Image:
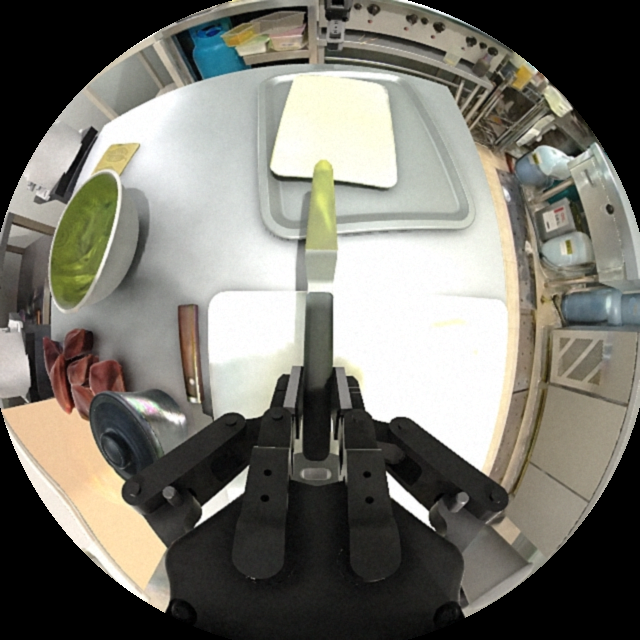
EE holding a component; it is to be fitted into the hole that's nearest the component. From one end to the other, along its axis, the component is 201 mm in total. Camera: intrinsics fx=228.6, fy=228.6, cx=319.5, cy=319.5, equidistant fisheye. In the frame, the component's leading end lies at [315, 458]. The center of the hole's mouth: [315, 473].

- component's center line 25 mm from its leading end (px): [316, 425]
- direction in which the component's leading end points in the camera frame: [-0.02, 1.00, 0.01]
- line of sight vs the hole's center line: 51.2 degrees
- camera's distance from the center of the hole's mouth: 16.7 cm
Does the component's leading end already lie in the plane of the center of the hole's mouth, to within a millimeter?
no
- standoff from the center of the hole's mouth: 16.5 mm
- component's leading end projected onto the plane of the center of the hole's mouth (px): [315, 477]
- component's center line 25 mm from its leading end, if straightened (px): [316, 425]
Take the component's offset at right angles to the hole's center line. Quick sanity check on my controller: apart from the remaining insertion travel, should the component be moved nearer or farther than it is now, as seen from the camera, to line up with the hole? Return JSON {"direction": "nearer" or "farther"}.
{"direction": "farther"}
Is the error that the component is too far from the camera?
No
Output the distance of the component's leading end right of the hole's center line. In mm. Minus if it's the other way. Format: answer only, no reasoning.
0.1
